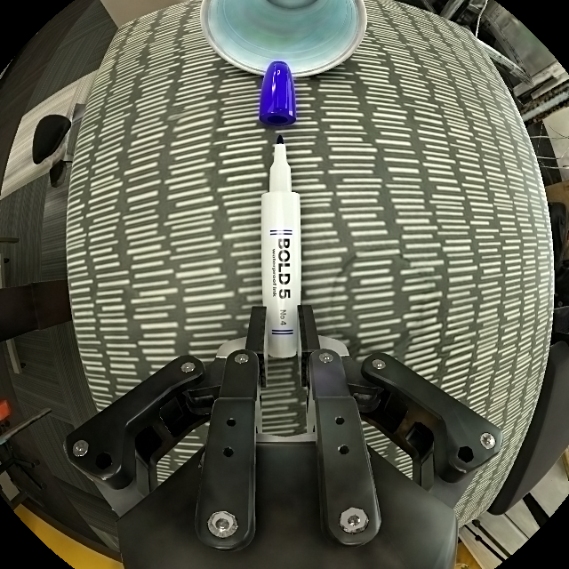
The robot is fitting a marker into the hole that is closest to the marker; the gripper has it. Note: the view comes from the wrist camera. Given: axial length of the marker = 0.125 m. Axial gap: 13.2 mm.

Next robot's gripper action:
Swing the marker's rear end 2.3° farther from the camera, pivoting on its leading end. Shift the marker 1.5 mm left and 3.1 mm farther from the camera. Then push it straight in.
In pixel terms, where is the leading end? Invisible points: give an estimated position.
[280, 134]
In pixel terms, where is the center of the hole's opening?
[277, 119]
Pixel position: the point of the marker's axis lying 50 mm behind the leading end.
[281, 216]
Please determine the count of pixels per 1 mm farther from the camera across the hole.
0.8
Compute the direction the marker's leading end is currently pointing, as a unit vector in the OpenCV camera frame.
[-0.01, -1.00, -0.06]
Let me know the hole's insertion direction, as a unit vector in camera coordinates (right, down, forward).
[0.00, -0.99, -0.10]
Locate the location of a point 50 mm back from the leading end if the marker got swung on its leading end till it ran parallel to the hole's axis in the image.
[279, 216]
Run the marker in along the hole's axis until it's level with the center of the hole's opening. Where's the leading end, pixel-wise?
[280, 116]
